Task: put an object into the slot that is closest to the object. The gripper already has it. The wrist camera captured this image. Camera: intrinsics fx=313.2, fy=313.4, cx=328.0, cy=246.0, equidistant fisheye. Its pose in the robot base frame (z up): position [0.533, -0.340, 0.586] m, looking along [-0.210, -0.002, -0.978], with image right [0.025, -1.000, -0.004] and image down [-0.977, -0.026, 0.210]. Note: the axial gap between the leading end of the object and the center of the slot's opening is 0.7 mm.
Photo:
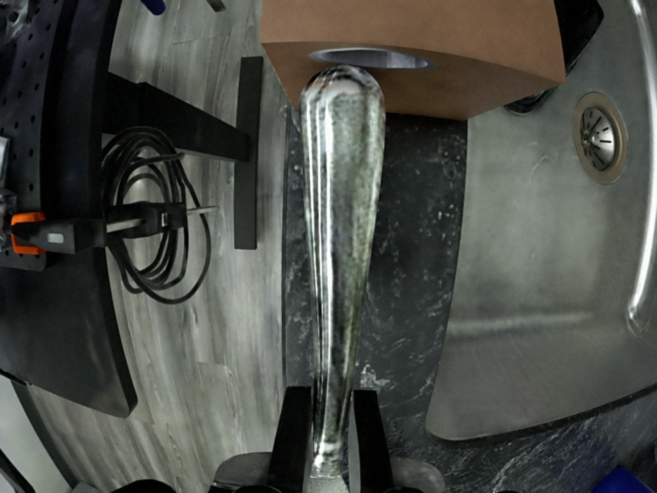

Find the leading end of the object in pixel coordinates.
(345, 66)

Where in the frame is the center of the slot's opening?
(374, 59)

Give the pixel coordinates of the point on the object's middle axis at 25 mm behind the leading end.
(342, 155)

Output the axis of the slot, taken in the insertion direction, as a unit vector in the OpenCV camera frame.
[0.03, -0.98, -0.21]

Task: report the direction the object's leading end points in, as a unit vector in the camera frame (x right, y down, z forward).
[0.04, -0.99, -0.12]

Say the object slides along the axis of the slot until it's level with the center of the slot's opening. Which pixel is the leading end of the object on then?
(345, 64)

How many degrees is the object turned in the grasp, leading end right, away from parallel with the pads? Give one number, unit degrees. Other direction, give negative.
-1

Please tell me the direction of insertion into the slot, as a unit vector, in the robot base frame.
[1.00, 0.00, 0.00]

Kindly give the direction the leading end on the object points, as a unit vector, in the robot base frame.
[1.00, -0.01, -0.09]

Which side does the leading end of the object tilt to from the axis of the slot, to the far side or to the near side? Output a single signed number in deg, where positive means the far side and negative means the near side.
5

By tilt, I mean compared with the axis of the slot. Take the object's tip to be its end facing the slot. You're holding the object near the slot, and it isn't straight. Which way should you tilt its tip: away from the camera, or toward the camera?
toward

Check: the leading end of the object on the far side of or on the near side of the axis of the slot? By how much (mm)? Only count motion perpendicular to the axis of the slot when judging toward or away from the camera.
4 mm to the far side

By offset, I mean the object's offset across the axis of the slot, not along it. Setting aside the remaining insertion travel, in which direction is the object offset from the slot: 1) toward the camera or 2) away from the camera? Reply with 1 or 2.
2

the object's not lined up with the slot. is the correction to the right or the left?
to the right

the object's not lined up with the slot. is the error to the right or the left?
to the left
